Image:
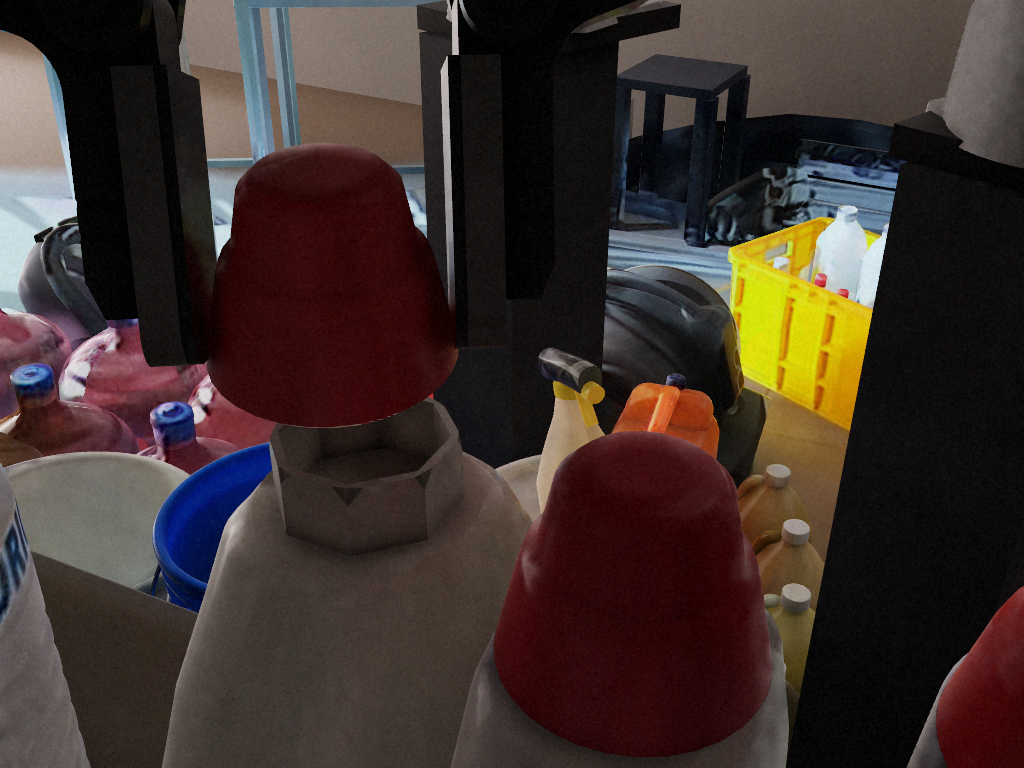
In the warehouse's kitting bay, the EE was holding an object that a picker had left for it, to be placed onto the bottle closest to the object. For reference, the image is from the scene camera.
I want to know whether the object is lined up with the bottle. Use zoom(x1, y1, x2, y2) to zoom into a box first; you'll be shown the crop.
zoom(40, 80, 550, 590)
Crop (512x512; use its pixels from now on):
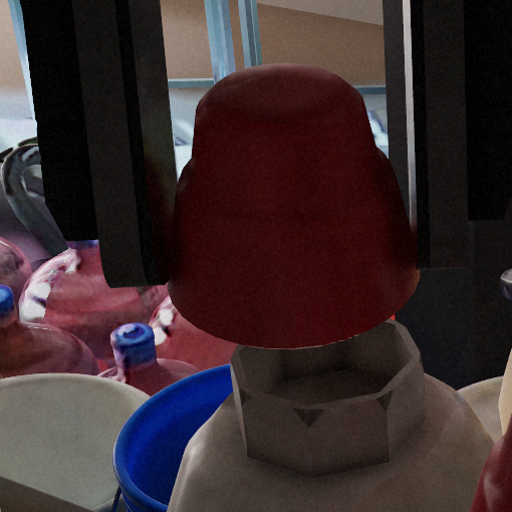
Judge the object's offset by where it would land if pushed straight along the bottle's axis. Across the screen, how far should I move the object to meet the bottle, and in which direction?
3 mm to the right
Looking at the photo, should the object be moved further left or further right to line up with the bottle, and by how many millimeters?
Further right, 3 mm
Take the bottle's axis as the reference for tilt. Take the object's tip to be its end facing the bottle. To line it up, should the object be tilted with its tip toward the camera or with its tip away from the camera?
Tilt it 7° with its tip toward the camera.
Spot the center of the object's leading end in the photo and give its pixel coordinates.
[295, 274]
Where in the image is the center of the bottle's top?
[325, 354]
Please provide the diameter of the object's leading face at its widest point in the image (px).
252 px
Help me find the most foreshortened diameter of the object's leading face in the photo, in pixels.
145 px
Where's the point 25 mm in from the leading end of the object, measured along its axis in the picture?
[281, 114]
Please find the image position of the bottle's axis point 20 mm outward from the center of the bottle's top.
[316, 232]
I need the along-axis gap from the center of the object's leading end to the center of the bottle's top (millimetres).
13 mm
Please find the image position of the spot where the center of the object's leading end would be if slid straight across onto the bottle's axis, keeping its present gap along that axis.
[319, 274]
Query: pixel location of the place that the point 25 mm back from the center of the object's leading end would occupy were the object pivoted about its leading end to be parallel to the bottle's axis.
[280, 104]
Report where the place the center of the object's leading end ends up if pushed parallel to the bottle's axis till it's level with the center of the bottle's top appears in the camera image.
[303, 354]
